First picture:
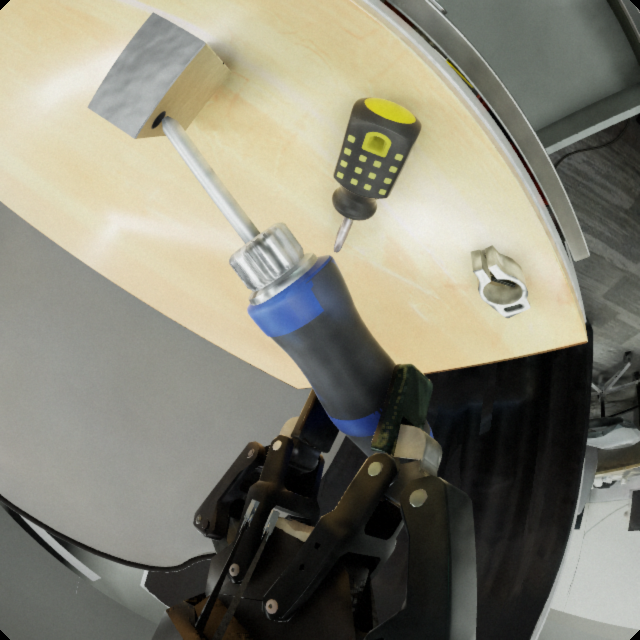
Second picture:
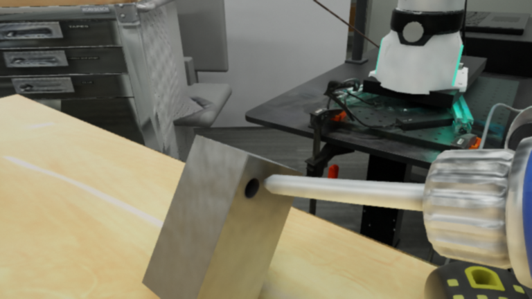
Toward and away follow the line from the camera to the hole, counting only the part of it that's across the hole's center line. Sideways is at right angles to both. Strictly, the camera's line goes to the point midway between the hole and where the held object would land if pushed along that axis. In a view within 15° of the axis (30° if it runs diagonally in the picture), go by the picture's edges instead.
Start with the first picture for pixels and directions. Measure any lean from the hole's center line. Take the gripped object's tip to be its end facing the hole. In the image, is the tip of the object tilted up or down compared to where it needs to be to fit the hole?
up
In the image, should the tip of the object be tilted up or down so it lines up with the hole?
down
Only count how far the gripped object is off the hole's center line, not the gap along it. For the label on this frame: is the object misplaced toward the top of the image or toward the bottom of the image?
Top
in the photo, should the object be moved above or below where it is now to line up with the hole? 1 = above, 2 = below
2
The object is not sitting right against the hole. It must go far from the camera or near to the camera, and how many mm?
Far from the camera, by 3.6 mm.
